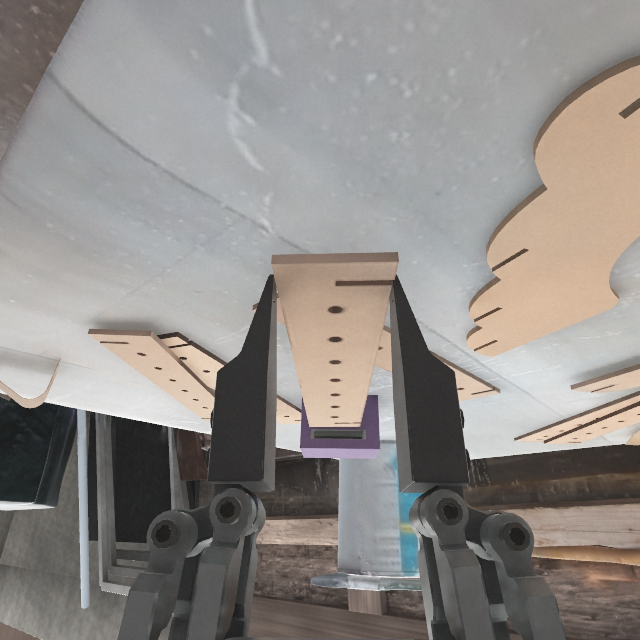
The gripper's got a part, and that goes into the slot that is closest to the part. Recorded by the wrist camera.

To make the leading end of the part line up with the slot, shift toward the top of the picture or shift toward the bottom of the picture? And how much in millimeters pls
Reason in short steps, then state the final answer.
Leading end at x=334, y=424, slot at x=338, y=434
Gap along the axis ≈ 32.3 mm
Pushed straight in, it lands at x=335, y=434
Its miss has a component of 0.6 px toward the bottom of the picture
Scale that way ≈ 1.37 px/mm
Offset = 0.6 / 1.37 = 0.4 mm
Final answer: 0.4 mm up

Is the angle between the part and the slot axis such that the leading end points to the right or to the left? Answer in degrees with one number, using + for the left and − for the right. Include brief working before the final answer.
Leading end at x=334, y=424
50 mm back along its center line: x=334, y=404
If it were straight, that would be at x=334, y=404
The difference has a component of 0.5 px to the right
At about 1.75 px/mm, that's 0.5 / 1.75 = 0.3 mm
Its back end leans asin(0.3 / 50) = 0° that way
Final answer: 0

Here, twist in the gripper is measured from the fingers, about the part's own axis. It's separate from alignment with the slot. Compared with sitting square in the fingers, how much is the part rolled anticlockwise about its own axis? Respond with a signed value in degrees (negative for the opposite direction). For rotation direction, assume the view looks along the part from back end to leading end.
1

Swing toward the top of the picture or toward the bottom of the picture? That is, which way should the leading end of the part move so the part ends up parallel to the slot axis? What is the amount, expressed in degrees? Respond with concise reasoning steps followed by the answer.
Leading end at x=334, y=424
50 mm back along its center line: x=334, y=404
If it were straight, that would be at x=334, y=404
The difference has a component of 0.8 px toward the bottom of the picture
At about 1.72 px/mm, that's 0.8 / 1.72 = 0.5 mm
Its back end leans asin(0.5 / 50) = 1° that way, so its leading end points toward the top of the picture
Final answer: 1° down

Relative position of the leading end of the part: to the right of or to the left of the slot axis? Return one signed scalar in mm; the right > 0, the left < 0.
-2.4

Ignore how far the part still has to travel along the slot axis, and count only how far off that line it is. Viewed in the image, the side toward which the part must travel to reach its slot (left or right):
Right

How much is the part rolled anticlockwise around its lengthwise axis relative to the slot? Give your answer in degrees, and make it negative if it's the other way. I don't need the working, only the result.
1
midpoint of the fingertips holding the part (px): x=334, y=276
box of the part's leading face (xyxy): [309, 422, 360, 427]
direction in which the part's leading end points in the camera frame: [0.03, 0.44, 0.90]
